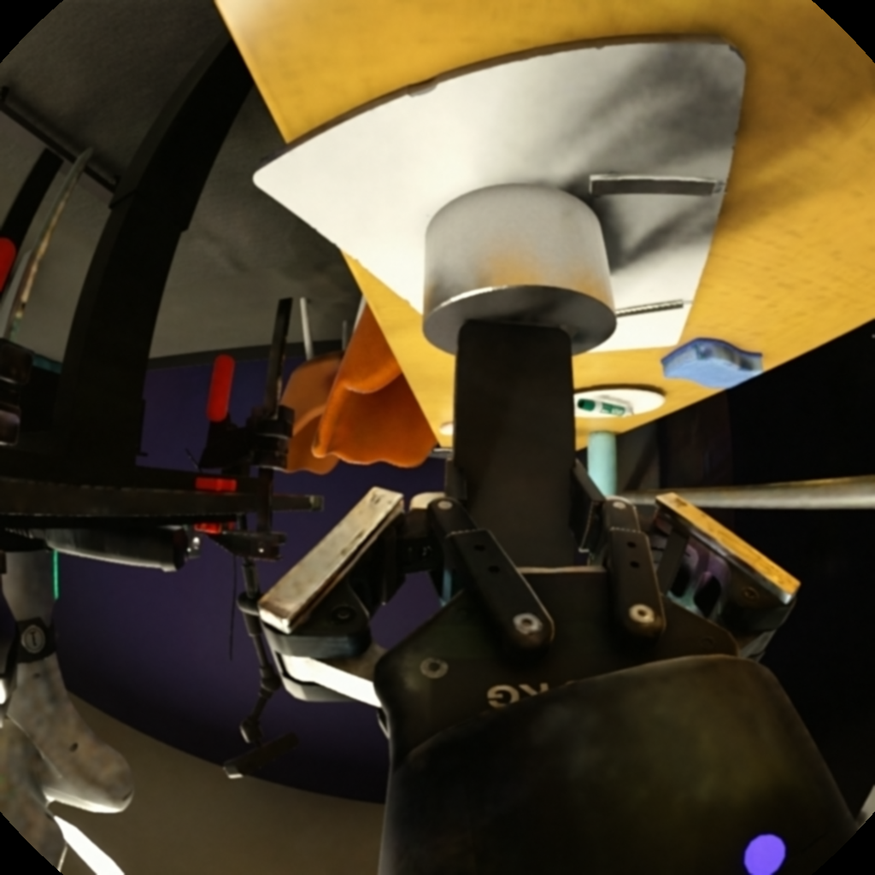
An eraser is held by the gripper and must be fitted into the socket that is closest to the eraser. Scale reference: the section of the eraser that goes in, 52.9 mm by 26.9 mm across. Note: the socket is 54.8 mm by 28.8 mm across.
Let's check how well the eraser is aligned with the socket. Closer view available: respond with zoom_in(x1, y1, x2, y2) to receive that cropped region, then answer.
zoom_in(280, 240, 680, 640)
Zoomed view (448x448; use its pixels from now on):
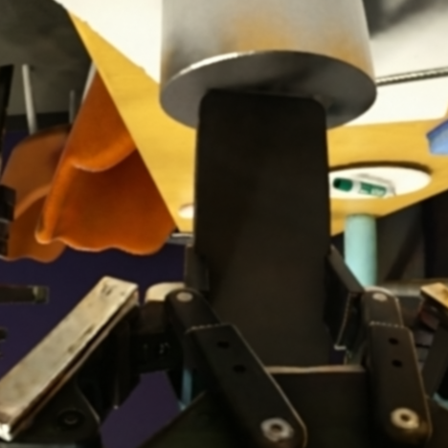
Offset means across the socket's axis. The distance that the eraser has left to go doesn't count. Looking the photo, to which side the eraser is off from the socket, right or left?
Left
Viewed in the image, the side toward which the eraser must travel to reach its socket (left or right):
Right
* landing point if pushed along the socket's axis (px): [258, 101]
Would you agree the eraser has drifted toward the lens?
Yes
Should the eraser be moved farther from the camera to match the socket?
Yes
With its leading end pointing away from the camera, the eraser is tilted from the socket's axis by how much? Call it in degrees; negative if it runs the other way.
2.2
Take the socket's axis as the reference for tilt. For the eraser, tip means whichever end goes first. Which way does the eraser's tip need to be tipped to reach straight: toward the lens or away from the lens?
Toward the lens, by 2.2°.
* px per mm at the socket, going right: 2.3
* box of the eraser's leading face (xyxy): [201, 89, 319, 121]
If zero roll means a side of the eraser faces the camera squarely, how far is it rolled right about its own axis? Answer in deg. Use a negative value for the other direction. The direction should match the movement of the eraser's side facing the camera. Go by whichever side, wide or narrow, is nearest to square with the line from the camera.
11.0
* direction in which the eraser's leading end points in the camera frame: [0.04, -0.98, 0.17]
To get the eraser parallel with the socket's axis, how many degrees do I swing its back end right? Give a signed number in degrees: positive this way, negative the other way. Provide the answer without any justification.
1.0
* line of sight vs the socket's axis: 67.4°
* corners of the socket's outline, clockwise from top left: [209, 87], [339, 96], [317, 120], [203, 114]
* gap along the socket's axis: 2 mm
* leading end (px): [258, 106]
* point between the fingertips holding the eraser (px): [259, 268]
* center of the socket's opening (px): [268, 105]
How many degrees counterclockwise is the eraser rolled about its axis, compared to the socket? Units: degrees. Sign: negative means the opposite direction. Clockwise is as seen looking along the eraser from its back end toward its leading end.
1.4
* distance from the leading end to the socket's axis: 6 mm
